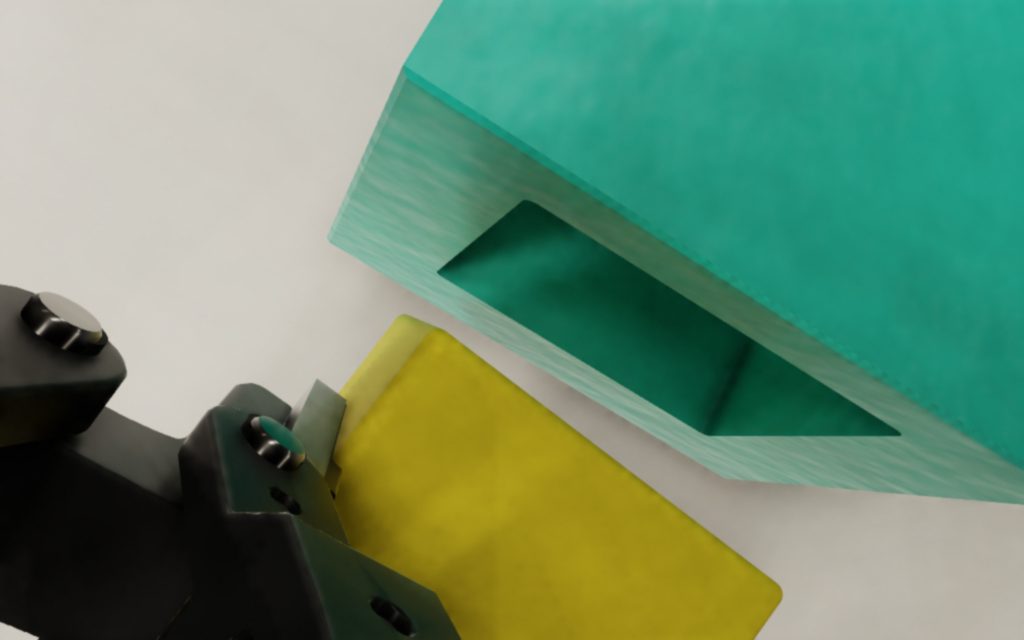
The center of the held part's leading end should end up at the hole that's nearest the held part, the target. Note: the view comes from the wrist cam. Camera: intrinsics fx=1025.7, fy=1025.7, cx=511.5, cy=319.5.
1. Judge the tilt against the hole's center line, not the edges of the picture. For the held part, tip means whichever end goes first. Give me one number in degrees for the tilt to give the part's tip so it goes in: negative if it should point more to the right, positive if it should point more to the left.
+9.0°
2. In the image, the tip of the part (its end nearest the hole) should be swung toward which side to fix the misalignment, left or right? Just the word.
left
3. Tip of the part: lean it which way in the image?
Left
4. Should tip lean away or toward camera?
away
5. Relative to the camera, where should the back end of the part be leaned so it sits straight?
Toward the camera
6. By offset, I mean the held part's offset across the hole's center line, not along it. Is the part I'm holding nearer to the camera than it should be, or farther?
It's farther than it should be.
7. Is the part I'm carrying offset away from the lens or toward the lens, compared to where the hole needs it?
It's offset away from the lens.
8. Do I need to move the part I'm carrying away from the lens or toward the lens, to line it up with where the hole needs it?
I need to move it toward the lens.
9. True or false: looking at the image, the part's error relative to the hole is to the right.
False
